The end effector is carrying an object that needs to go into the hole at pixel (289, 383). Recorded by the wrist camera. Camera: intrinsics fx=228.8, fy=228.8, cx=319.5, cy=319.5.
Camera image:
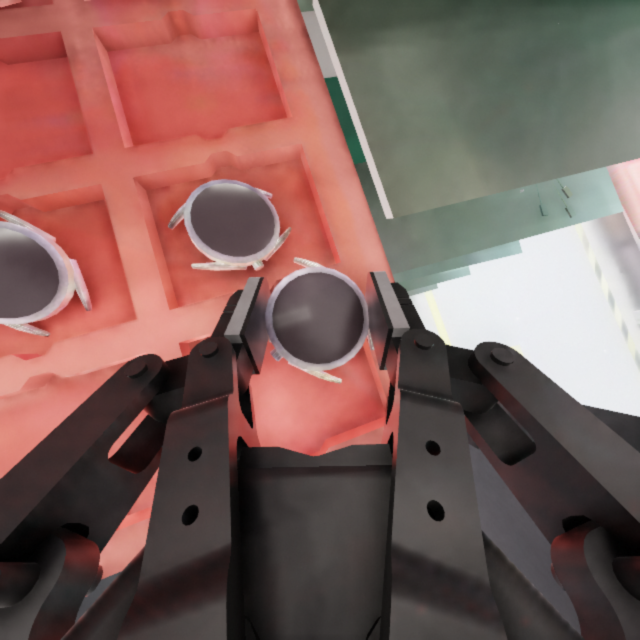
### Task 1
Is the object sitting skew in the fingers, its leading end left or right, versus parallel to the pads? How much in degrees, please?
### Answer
10 deg left
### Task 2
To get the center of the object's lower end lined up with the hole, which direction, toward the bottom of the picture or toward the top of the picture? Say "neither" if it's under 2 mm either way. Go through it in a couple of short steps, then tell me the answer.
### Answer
Leading end at (316, 319), hole at (289, 383)
Gap along the axis ≈ 11.2 mm
Pushed straight in, it lands at (314, 322)
Its miss has a component of 61.6 px toward the top of the picture
Scale that way ≈ 1.95 px/mm
Offset = 61.6 / 1.95 = 31.6 mm
Answer: Down
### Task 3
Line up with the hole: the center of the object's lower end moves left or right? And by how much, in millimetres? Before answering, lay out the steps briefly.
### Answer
Leading end at (316, 319), hole at (289, 383)
Gap along the axis ≈ 11.2 mm
Pushed straight in, it lands at (314, 322)
Its miss has a component of 24.3 px right
Scale that way ≈ 1.94 px/mm
Offset = 24.3 / 1.94 = 12.5 mm
Answer: 12.5 mm left
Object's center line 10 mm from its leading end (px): (319, 317)
